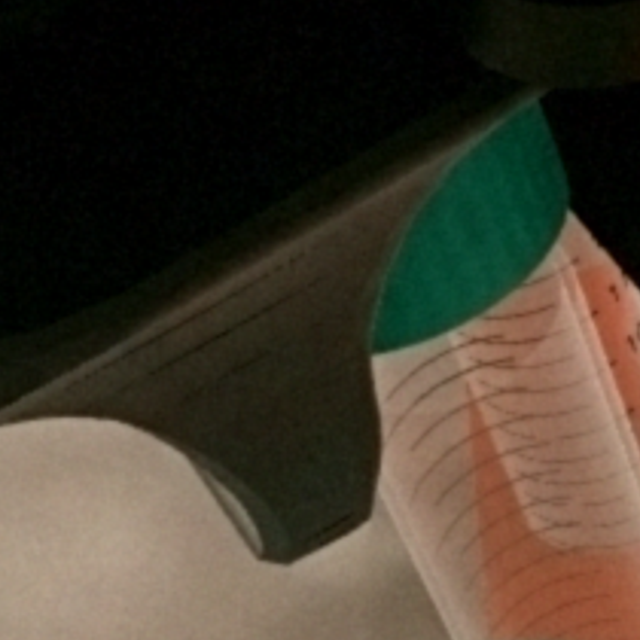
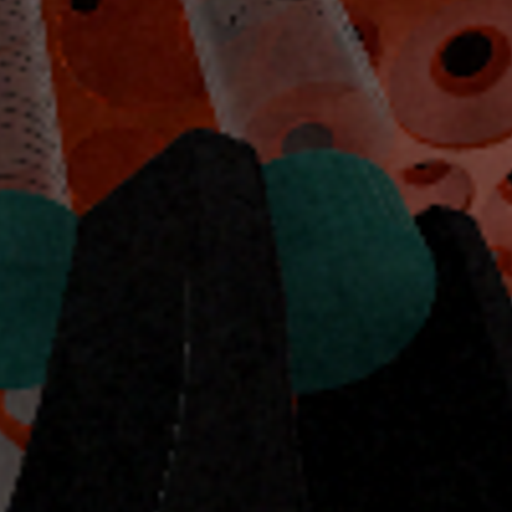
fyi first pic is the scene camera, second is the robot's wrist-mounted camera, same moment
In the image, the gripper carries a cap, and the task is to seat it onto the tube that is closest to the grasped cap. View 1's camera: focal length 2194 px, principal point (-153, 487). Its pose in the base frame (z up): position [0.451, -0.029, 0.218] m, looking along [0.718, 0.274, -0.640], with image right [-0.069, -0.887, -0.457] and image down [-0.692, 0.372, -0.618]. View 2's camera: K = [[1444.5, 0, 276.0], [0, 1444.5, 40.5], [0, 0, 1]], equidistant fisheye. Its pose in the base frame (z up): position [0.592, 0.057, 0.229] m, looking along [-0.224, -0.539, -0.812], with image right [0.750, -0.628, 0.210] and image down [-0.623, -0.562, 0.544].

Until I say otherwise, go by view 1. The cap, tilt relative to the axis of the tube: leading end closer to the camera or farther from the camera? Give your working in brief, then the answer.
Leading end at (385, 237)
10 mm back along its center line: (336, 103)
If it were straight, that would be at (332, 114)
The difference has a component of 8.8 px farther from the camera
At about 10.9 px/mm, that's 8.8 / 10.9 = 0.8 mm
Its back end leans asin(0.8 / 10) = 5° that way, so its leading end points closer to the camera
=> Closer
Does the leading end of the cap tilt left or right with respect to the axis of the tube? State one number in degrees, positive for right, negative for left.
-3
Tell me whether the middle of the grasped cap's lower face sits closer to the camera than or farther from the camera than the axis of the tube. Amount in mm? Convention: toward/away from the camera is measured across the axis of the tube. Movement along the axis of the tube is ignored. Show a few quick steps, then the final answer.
View 1: leading end at (385, 237), tube at (440, 312)
View 2: leading end at (297, 241), tube at (313, 143)
Let g be the gap along the axis, d the offset away from view 1's camera, and s the offset to the right in view 1
s ≈ -1.2 mm
In view 1 it looks 5.3 mm out along the axis: 0.73 g + 0.69 d = 5.3
In view 2 it looks -4.7 mm across the axis (right is positive): 0.92 d + 0.4 s = -4.7
Solving: g = 11.6 mm, d = -4.6 mm
=> Closer, 4.6 mm
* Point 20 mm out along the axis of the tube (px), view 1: (342, 81)
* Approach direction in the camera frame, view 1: [0.46, 0.62, 0.64]
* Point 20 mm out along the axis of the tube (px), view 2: (364, 278)
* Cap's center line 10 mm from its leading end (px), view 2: (331, 310)
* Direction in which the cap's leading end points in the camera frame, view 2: [-0.30, -0.52, 0.80]
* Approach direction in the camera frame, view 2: [-0.21, -0.54, 0.81]
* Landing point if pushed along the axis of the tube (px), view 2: (271, 165)
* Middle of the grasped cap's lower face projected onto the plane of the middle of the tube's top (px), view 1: (441, 366)
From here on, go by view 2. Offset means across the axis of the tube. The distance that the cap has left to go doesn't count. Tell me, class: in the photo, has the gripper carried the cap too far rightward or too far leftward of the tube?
It has carried it too far leftward.
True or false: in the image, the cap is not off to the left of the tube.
False
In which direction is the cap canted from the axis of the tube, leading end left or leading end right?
Left
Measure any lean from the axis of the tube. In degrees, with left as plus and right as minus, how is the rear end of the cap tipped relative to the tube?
-5°
